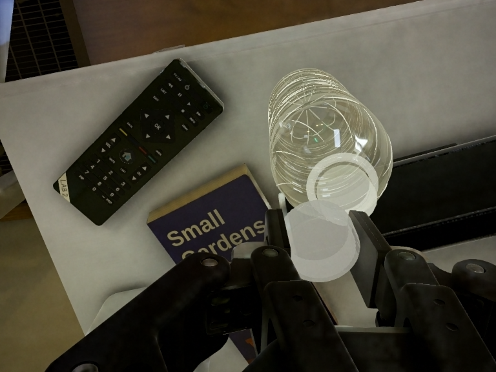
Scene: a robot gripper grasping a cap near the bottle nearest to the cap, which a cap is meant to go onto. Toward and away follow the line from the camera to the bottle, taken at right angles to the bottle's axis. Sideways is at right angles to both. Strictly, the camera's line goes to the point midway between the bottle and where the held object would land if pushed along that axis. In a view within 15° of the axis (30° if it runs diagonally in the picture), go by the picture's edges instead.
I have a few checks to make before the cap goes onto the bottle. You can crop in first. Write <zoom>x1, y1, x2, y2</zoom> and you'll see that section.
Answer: <zoom>180, 120, 410, 350</zoom>
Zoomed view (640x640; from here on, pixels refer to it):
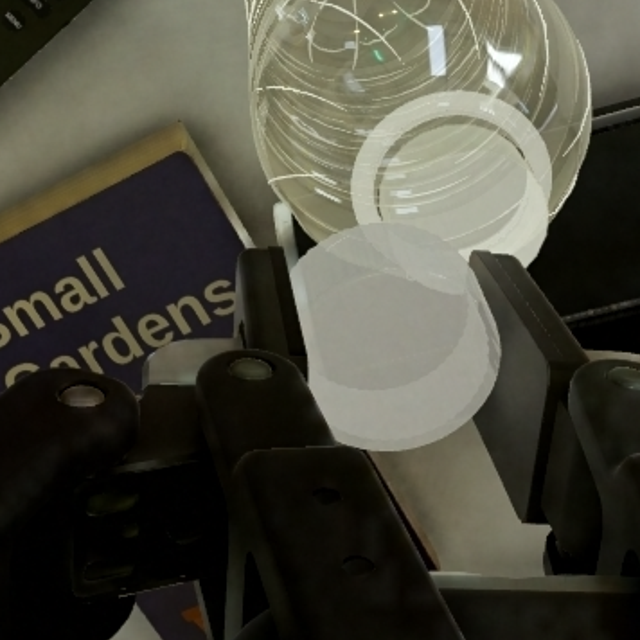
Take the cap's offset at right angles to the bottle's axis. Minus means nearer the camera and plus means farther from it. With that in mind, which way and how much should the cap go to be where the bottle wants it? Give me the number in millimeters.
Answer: -2 mm
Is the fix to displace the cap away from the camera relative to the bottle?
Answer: No
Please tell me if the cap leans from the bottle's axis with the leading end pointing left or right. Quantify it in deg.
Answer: Left, 2 degrees
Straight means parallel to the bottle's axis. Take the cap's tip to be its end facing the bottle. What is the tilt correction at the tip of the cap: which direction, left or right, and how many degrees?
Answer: Right, 2°
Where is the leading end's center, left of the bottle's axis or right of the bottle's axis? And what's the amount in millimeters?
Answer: Left, 16 mm
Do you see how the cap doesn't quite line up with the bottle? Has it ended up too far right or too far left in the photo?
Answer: It's ended up too far left.
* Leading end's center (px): [378, 314]
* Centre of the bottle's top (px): [467, 224]
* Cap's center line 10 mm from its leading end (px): [389, 351]
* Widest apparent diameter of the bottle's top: 164 px
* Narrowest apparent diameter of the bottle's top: 143 px
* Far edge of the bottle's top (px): [488, 291]
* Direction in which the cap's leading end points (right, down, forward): [0.00, -0.40, 0.92]
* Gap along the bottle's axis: 14 mm
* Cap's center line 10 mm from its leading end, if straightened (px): [386, 351]
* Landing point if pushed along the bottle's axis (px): [367, 270]
